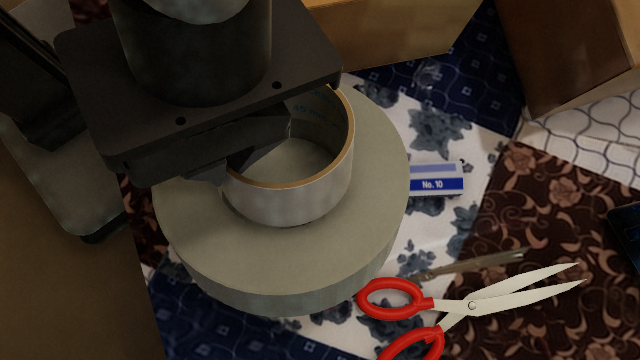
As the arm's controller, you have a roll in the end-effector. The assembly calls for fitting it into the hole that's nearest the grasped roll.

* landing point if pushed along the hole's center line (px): [286, 172]
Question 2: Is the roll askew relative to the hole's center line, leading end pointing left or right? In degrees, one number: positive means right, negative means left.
1
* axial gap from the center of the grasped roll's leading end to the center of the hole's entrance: 7.6 mm
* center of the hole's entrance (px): [281, 168]
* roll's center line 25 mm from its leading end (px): [282, 144]
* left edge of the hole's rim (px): [215, 176]
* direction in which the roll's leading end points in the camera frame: [0.01, 0.50, 0.86]
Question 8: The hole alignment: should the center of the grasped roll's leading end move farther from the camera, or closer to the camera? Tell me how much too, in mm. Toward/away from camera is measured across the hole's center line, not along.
farther, 3.3 mm
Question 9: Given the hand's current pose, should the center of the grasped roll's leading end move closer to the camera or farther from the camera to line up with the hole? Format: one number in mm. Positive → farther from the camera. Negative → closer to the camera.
3.3
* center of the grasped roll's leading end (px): [285, 166]
